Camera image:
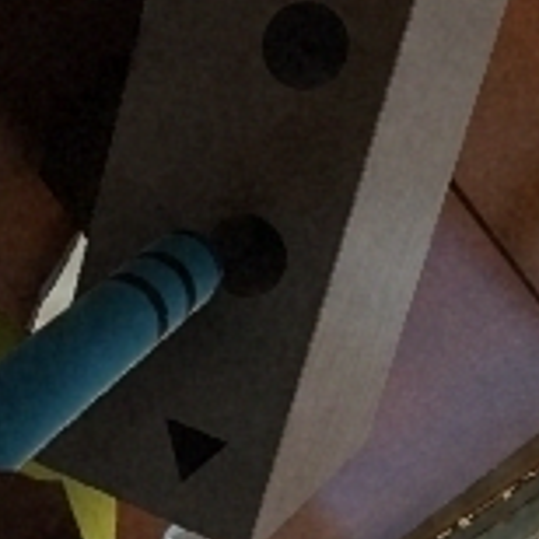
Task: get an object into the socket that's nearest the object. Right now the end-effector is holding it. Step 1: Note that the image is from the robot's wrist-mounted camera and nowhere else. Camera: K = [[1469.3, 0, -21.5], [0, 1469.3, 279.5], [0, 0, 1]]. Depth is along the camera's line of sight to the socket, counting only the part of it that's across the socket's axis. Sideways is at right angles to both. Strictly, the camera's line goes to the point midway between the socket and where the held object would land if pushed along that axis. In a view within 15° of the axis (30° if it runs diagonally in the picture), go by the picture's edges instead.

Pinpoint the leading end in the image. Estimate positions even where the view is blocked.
(189, 263)
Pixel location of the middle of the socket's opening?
(245, 256)
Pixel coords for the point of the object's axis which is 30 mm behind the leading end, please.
(44, 382)
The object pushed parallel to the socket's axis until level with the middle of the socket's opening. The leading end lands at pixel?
(202, 257)
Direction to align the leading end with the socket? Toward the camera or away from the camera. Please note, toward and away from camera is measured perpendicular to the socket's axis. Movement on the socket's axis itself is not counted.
Toward
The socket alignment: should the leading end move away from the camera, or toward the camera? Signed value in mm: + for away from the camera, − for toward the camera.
-4.4
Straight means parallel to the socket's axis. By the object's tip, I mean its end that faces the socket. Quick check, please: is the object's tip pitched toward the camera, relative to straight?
Yes
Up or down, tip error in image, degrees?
Up 8°
